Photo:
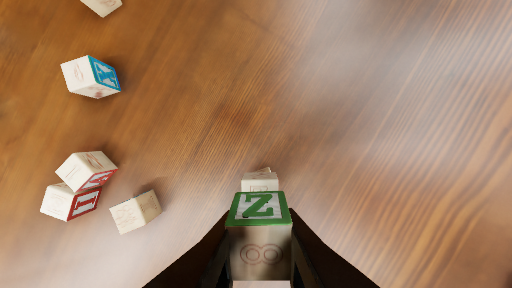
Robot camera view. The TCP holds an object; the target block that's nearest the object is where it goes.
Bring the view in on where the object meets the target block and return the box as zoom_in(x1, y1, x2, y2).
zoom_in(190, 160, 310, 280)
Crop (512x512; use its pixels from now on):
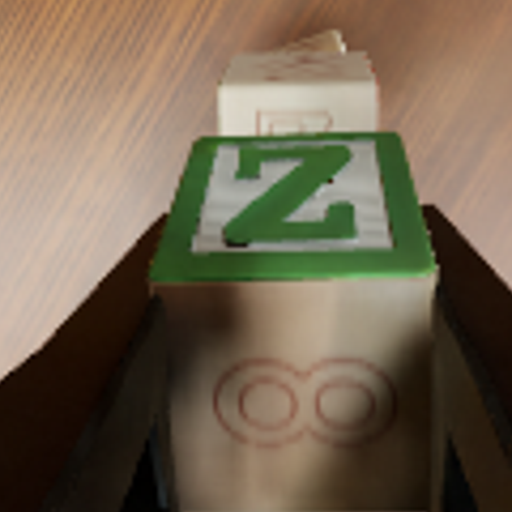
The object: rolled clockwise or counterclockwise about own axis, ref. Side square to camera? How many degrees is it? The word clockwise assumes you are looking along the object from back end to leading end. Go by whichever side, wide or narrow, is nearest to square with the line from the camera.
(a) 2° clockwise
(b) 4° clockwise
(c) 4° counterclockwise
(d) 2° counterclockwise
c
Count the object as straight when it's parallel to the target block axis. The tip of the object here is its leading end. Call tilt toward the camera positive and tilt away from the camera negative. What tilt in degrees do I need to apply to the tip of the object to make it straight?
-10°
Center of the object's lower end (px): (301, 223)
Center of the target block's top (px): (299, 161)
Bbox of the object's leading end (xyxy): [194, 128, 404, 312]
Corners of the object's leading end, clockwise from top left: (194, 134), (400, 128), (404, 309), (210, 312)
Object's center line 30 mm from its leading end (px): (297, 399)
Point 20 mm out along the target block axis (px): (299, 208)
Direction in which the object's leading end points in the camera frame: [0.04, -0.19, 0.98]
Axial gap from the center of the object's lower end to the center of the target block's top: 25.6 mm
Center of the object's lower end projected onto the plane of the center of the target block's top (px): (301, 161)
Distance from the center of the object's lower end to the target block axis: 0.4 mm
